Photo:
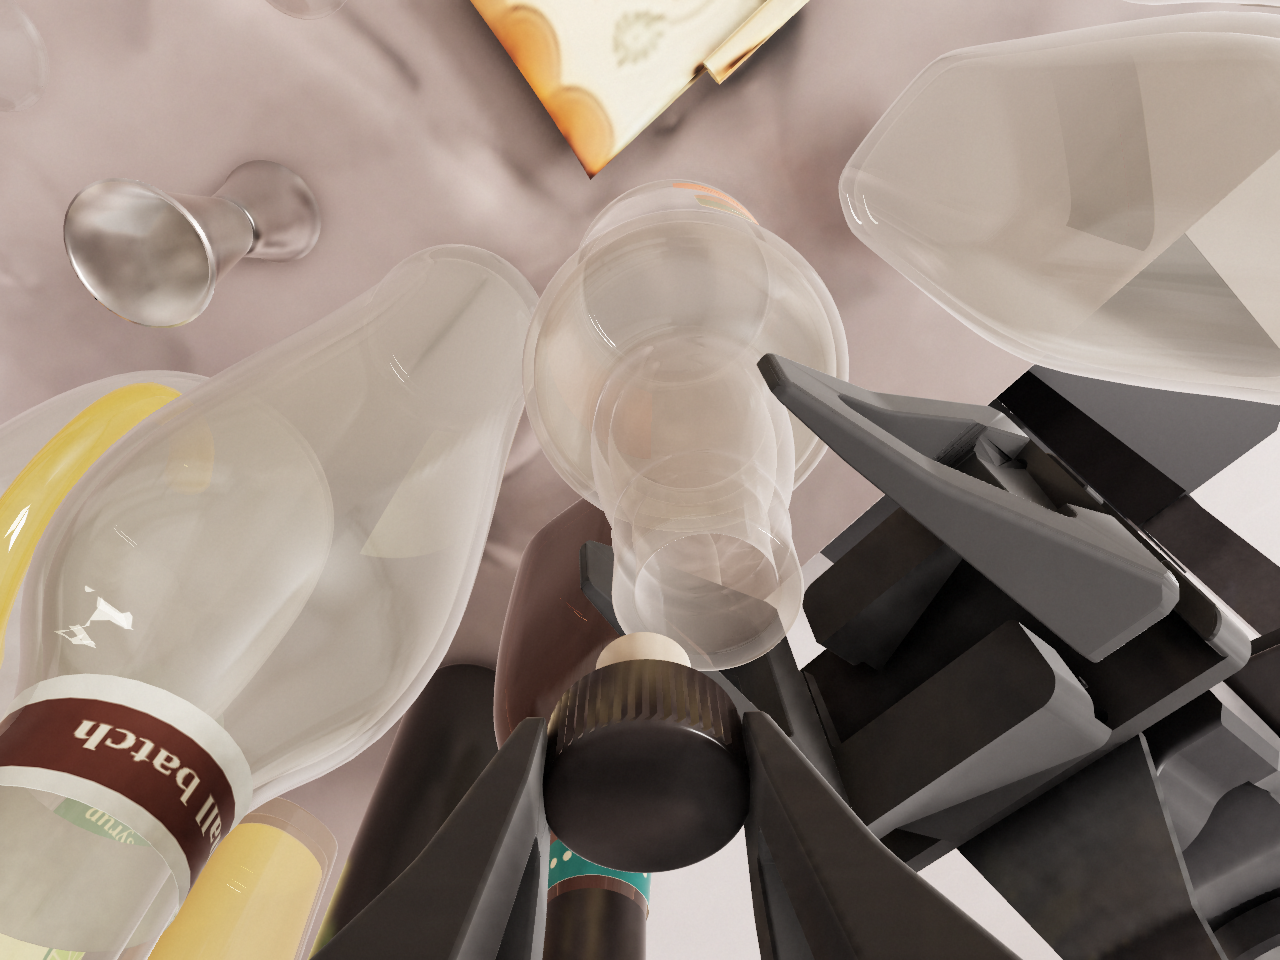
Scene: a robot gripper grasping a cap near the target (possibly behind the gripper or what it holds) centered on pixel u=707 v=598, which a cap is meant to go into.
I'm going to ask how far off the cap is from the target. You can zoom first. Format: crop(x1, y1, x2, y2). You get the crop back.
crop(410, 450, 820, 860)
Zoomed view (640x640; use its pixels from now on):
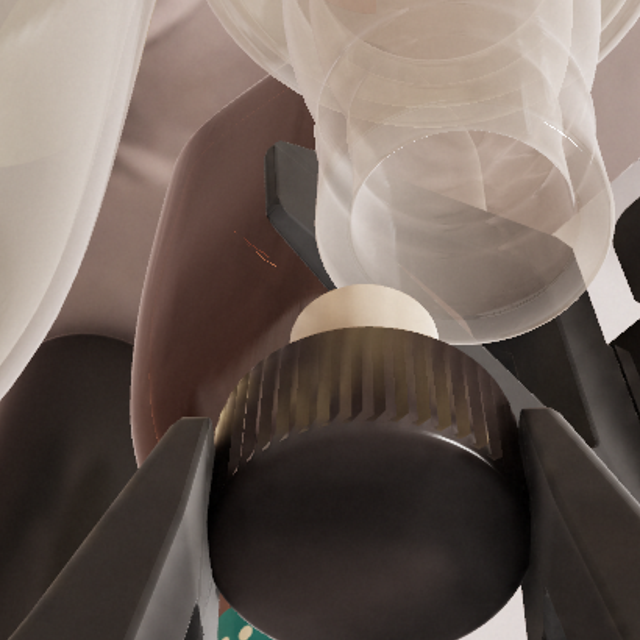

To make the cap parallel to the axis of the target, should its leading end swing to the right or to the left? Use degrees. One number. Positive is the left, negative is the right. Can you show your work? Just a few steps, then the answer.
Leading end at (364, 338)
20 mm back along its center line: (367, 485)
If it were straight, that would be at (361, 490)
The difference has a component of 6.3 px to the right
At about 11.22 px/mm, that's 6.3 / 11.22 = 0.6 mm
Its tail end leans asin(0.6 / 20) = 2° that way, so its leading end points to the left
Final answer: -2

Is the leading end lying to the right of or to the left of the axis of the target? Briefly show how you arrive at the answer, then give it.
Leading end at (364, 338), target at (464, 231)
Gap along the axis ≈ 1.0 mm
Pushed straight in, it lands at (364, 332)
Its miss has a component of 105.0 px to the left
Scale that way ≈ 9.78 px/mm
Offset = 105.0 / 9.78 = 10.7 mm
Final answer: Left

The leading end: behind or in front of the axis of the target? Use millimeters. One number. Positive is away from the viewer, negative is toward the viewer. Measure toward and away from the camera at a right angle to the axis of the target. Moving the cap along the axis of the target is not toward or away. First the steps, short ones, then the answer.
Leading end at (364, 338), target at (464, 231)
Gap along the axis ≈ 1.0 mm
Pushed straight in, it lands at (364, 332)
Its miss has a component of 96.8 px away from the viewer
Scale that way ≈ 7.78 px/mm
Offset = 96.8 / 7.78 = 12.4 mm
Final answer: 12.4

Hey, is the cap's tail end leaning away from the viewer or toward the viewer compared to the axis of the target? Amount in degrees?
2° toward

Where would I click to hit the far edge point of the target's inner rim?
(466, 321)

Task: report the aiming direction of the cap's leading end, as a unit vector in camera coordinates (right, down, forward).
[-0.01, -0.43, 0.90]

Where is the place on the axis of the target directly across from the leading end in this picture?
(465, 237)
